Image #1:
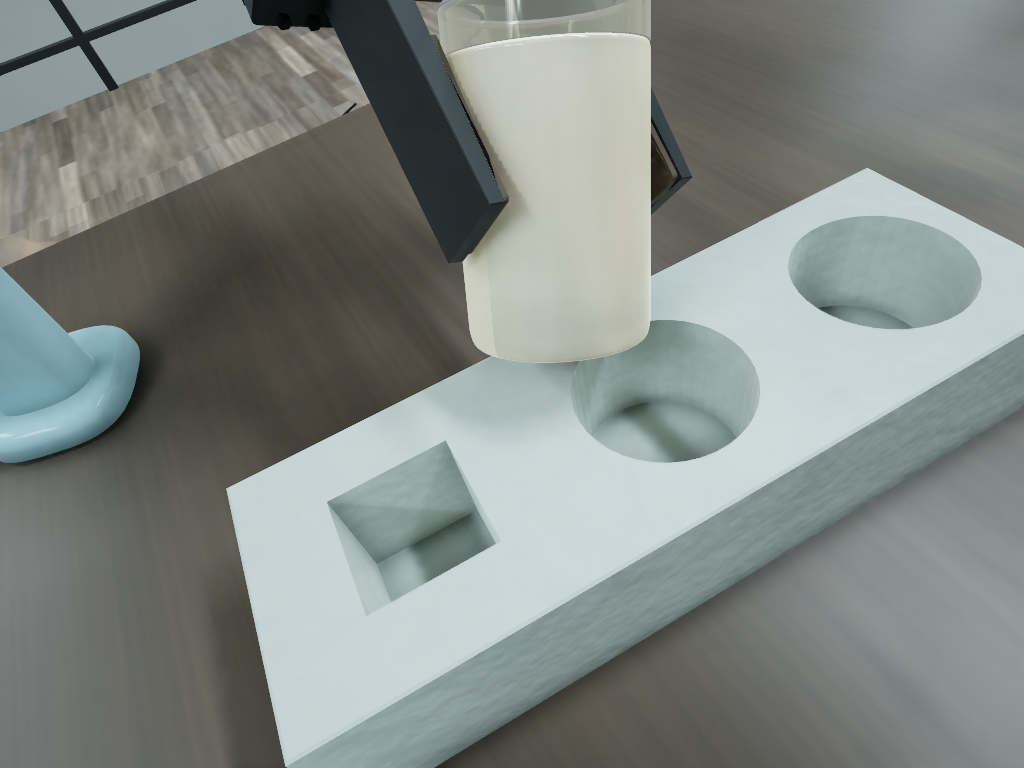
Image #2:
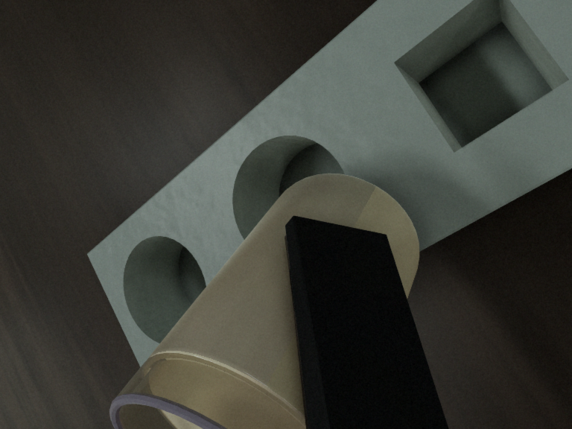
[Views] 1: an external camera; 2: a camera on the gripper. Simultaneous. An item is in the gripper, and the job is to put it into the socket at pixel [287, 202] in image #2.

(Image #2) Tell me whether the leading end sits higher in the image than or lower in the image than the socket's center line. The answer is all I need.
Lower

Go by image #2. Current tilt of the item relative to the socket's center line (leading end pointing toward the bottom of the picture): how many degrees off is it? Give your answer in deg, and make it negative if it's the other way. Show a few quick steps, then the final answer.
Leading end at (345, 235)
50 mm back along its center line: (280, 351)
If it were straight, that would be at (271, 262)
The difference has a component of 95.9 px toward the bottom of the picture
At about 4.06 px/mm, that's 95.9 / 4.06 = 23.6 mm
Its tail end leans asin(23.6 / 50) = 28° that way, so its leading end points toward the top of the picture
Answer: -28

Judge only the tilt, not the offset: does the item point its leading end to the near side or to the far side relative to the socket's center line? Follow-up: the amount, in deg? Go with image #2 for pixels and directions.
Near side, 10 degrees

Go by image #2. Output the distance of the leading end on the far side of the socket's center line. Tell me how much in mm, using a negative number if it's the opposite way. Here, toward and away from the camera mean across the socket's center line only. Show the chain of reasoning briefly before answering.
Image #2: leading end at (345, 235), socket at (287, 202)
Image #1: leading end at (559, 336), socket at (662, 384)
Let g be the gap along the axis, d the offset away from image #2's camera, and s the offset downward in image #2
s ≈ 16.0 mm
In image #2 it looks -17.8 mm out along the axis: 0.47 g + 0.88 d - 0.09 s = -17.8
In image #1 it looks 14.1 mm out along the axis: 0.64 g + 0.21 d + 0.74 s = 14.1
Solving: g = 11.7 mm, d = -24.8 mm
Answer: -24.8

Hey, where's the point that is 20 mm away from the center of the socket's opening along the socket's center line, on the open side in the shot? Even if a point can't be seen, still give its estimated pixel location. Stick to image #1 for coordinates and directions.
(661, 335)

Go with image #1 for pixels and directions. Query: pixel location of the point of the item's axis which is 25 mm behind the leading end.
(555, 247)

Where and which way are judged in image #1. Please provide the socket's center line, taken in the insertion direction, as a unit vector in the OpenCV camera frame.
[0.18, 0.64, 0.75]

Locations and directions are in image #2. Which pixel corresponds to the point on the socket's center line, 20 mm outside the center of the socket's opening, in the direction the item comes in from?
(260, 206)

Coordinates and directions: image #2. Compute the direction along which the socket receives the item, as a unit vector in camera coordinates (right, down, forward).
[0.47, -0.09, 0.88]

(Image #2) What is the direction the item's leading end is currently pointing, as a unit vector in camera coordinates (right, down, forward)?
[0.43, -0.57, 0.70]

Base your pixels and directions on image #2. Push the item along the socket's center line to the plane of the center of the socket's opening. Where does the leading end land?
(356, 231)

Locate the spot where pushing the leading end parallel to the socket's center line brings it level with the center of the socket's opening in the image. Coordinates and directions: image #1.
(564, 363)
